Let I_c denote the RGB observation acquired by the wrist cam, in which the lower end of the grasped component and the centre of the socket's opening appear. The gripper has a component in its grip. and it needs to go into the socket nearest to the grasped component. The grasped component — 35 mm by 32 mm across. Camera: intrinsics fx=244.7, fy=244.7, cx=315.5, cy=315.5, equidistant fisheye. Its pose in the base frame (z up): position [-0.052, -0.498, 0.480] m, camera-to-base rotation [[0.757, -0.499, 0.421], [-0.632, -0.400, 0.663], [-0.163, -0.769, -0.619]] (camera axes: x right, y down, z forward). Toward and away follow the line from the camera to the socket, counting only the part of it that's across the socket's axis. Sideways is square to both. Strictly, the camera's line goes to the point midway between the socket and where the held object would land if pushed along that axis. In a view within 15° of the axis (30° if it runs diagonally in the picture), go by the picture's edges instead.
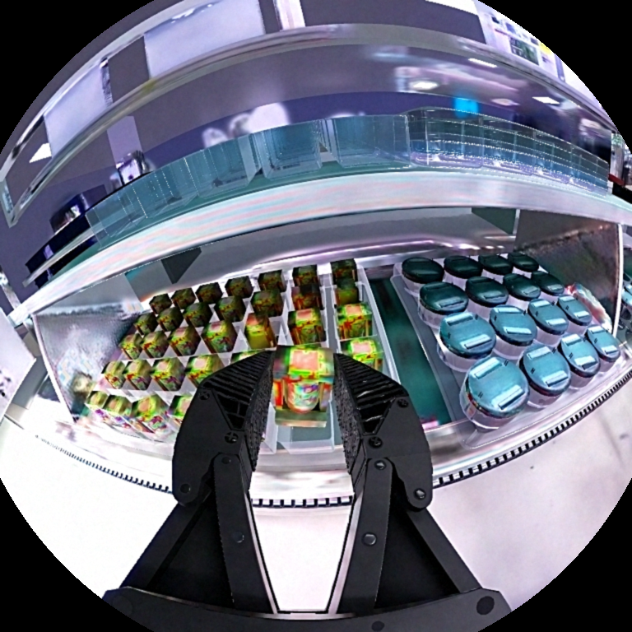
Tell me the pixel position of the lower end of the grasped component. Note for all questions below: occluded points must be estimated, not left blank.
[300, 407]

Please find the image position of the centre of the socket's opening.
[303, 416]

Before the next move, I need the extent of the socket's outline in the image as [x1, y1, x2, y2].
[275, 391, 332, 442]

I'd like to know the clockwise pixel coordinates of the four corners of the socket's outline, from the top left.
[279, 396], [329, 391], [332, 439], [275, 442]

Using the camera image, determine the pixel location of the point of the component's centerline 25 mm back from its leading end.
[302, 387]

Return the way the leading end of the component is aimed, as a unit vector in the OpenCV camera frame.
[-0.08, 0.78, 0.62]

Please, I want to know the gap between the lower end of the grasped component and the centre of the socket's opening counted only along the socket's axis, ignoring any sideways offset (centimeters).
1.33 cm

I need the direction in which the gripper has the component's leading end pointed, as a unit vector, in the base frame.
[-0.19, 0.16, -0.97]

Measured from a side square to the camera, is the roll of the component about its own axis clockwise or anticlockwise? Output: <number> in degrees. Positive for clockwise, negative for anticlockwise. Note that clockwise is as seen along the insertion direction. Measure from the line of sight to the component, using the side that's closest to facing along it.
-1

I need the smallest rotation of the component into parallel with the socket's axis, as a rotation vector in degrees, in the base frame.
[-9, -11, 0]

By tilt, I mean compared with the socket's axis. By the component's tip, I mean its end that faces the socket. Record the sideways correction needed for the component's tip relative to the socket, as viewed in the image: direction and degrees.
Right, 13°

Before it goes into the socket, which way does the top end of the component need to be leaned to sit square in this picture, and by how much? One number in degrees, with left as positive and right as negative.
13°

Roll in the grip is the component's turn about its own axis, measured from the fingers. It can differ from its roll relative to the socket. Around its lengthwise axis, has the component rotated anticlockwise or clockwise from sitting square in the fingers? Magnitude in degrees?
Clockwise, 1 degree
